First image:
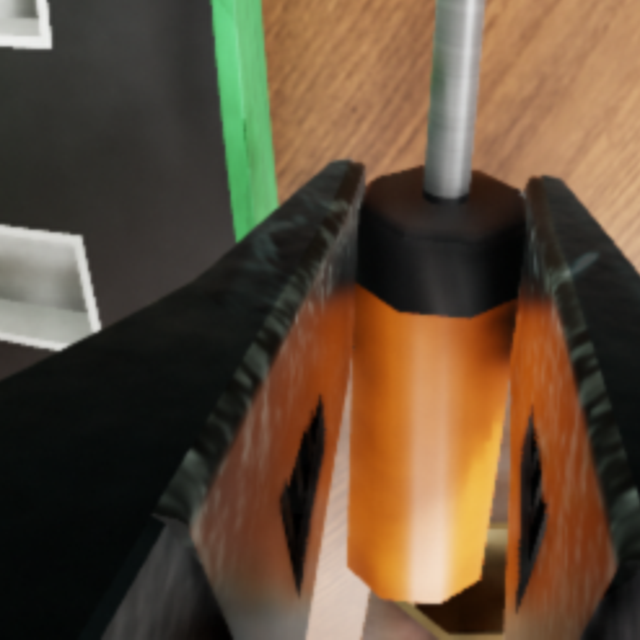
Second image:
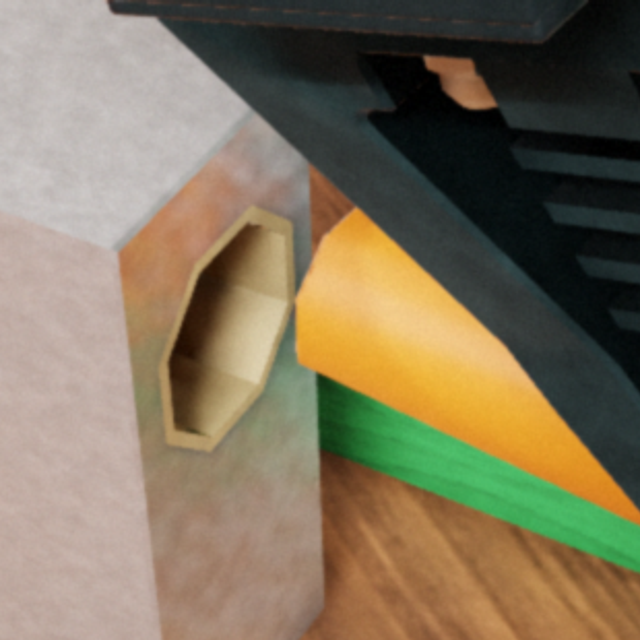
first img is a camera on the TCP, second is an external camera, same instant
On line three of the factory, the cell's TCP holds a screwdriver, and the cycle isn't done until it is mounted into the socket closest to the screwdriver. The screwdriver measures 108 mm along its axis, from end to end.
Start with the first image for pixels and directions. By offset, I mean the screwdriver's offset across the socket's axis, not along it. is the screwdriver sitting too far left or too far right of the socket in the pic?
too far left

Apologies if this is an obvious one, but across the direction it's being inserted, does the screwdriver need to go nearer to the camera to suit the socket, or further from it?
further

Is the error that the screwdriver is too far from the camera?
No
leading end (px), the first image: [415, 559]
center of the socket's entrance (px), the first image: [483, 579]
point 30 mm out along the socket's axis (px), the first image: [481, 440]
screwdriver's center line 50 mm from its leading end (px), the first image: [439, 273]
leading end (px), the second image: [343, 281]
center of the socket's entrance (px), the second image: [230, 331]
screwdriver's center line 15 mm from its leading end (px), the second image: [473, 339]
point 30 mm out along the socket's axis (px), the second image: [507, 432]
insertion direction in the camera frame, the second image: [-0.80, -0.32, 0.50]
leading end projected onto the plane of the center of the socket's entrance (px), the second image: [277, 258]
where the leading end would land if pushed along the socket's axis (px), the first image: [417, 590]

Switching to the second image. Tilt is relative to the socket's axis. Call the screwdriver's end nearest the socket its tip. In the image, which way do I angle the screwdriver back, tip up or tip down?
Tip down

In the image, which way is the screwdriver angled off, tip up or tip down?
Tip up
